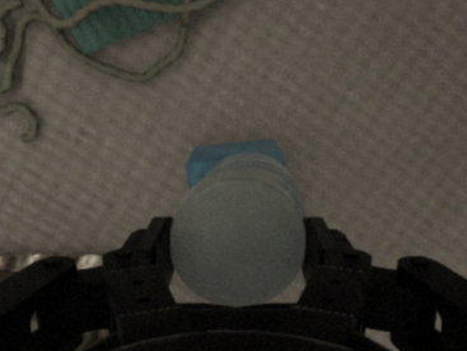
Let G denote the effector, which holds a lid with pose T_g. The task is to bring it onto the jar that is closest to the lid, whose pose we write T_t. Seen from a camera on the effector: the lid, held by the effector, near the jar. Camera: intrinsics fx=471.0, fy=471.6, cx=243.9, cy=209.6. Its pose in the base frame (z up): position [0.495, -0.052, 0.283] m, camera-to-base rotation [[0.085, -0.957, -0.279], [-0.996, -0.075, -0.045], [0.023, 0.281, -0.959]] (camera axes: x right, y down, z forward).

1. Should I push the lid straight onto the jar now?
Not yet. Move the lid 6 mm to the right and 3 mm away from the viewer. Then push it straight on.
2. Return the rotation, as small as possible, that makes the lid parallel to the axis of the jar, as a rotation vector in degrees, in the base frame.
[0, 0, 0]
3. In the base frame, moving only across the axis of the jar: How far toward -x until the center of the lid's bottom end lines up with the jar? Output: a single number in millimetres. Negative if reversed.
2
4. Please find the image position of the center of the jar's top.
(251, 225)
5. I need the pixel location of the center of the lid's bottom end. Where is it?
(237, 230)
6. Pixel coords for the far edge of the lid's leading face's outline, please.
(242, 287)
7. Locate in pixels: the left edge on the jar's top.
(197, 229)
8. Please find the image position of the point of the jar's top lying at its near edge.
(247, 173)
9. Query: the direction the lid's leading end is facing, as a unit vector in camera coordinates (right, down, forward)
[-0.02, -0.28, 0.96]
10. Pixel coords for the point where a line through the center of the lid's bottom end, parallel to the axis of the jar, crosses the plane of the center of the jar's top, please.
(237, 220)
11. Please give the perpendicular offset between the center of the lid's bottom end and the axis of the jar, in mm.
6 mm
